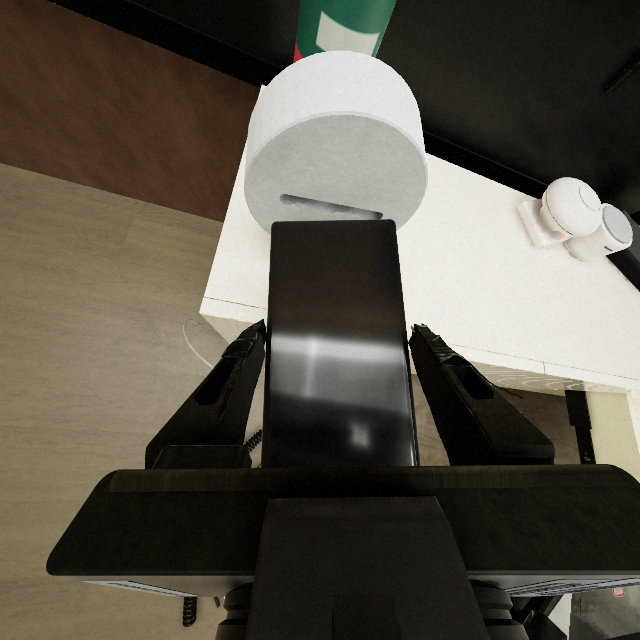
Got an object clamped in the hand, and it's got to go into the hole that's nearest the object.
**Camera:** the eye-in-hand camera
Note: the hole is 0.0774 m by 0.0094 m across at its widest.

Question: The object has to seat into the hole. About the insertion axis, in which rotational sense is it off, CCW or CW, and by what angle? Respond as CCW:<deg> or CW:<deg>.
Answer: CCW:16.0
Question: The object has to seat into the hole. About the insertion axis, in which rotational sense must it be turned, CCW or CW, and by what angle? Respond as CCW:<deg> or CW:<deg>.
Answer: CW:16.0
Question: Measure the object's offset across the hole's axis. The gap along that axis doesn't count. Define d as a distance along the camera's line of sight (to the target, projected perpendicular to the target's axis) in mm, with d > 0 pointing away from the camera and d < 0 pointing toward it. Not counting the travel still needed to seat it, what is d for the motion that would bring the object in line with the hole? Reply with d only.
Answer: 17.9
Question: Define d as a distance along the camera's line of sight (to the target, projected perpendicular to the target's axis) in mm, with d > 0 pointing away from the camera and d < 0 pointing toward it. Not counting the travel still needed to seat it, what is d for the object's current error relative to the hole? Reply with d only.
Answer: -17.9
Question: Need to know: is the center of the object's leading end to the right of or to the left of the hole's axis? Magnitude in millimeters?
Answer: Left, 0.8 mm
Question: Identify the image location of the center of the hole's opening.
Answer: x=333, y=208
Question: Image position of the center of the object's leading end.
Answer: x=333, y=221
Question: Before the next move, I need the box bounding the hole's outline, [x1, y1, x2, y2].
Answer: [278, 192, 385, 221]
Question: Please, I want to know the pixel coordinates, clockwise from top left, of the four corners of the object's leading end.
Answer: x=272, y=219, x=394, y=217, x=391, y=223, x=274, y=226
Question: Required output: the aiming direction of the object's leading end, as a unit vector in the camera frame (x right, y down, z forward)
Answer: [-0.01, -0.97, 0.23]
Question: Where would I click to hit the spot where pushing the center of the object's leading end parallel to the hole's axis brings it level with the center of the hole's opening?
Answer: x=332, y=188
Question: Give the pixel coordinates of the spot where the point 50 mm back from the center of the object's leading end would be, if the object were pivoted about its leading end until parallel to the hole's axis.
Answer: x=335, y=299
